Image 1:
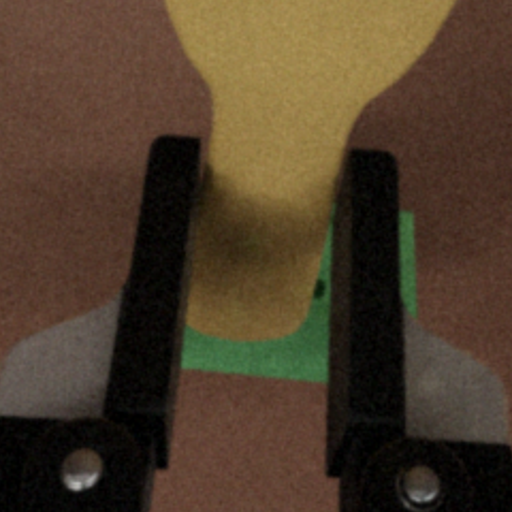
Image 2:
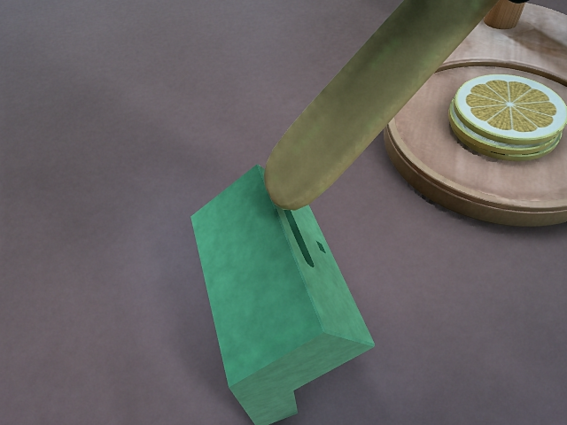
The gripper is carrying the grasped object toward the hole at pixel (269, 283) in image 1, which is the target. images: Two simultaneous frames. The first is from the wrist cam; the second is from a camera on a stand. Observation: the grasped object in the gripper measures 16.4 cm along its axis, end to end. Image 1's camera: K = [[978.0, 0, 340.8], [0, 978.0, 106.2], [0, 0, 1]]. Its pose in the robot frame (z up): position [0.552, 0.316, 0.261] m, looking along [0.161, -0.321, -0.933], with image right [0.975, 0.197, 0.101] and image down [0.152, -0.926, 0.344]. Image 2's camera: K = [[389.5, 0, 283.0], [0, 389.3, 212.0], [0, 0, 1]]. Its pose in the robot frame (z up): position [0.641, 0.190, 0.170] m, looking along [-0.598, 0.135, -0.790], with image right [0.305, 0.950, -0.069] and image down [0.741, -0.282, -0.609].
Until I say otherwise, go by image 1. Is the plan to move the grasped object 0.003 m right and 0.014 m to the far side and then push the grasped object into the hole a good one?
Not yet. Swing the grasped object's tail end 11° to the far side, pivoting on its leading end. Then make that move, and slide it straight in.
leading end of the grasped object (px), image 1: (239, 333)
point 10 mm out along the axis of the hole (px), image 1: (276, 261)
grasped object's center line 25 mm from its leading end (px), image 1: (246, 298)
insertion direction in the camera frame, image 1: [-0.22, 0.61, 0.76]
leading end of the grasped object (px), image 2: (270, 195)
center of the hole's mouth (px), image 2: (296, 231)
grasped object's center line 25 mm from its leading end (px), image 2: (330, 129)
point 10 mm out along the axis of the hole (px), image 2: (322, 213)
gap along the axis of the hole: 0.002 m
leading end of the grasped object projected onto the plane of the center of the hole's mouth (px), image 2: (264, 200)
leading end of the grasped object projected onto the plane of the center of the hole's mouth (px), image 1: (237, 337)
